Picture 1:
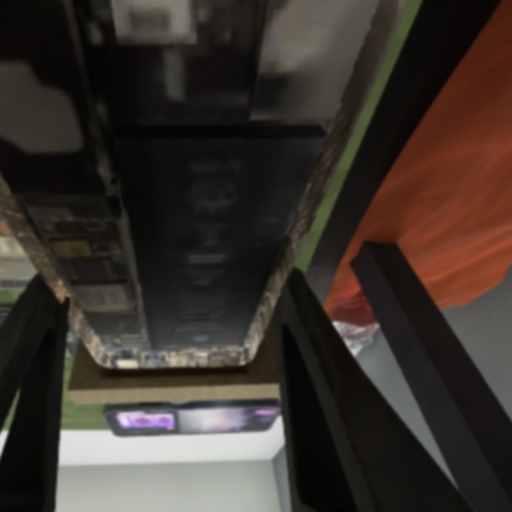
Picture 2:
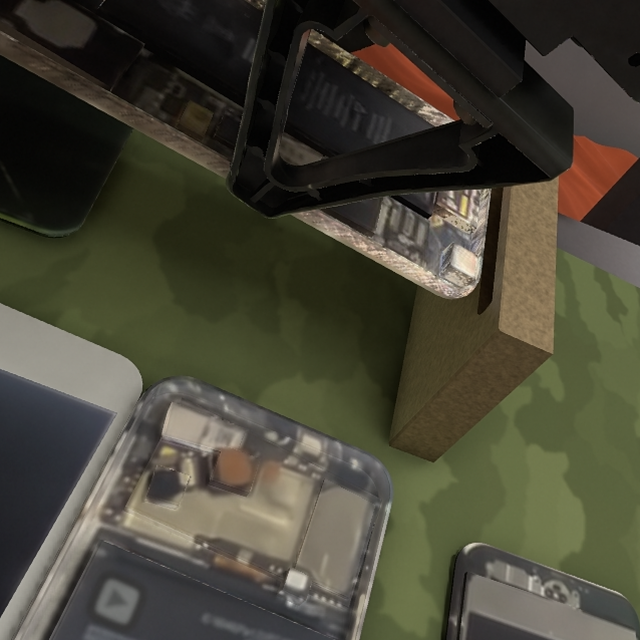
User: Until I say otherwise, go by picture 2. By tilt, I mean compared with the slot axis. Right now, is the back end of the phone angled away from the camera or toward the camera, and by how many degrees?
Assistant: Toward the camera, 4 degrees
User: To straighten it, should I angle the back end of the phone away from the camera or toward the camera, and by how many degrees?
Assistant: Away from the camera, 4 degrees
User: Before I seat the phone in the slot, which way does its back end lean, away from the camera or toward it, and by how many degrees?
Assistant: Toward the camera, by 4 degrees.
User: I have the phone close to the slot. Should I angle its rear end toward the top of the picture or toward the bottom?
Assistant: Bottom
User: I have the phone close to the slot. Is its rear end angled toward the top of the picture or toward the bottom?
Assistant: Top
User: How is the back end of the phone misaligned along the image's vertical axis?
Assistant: Tilted up
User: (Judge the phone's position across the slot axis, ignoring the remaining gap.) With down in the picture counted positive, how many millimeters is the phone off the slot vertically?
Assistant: 1.3 mm
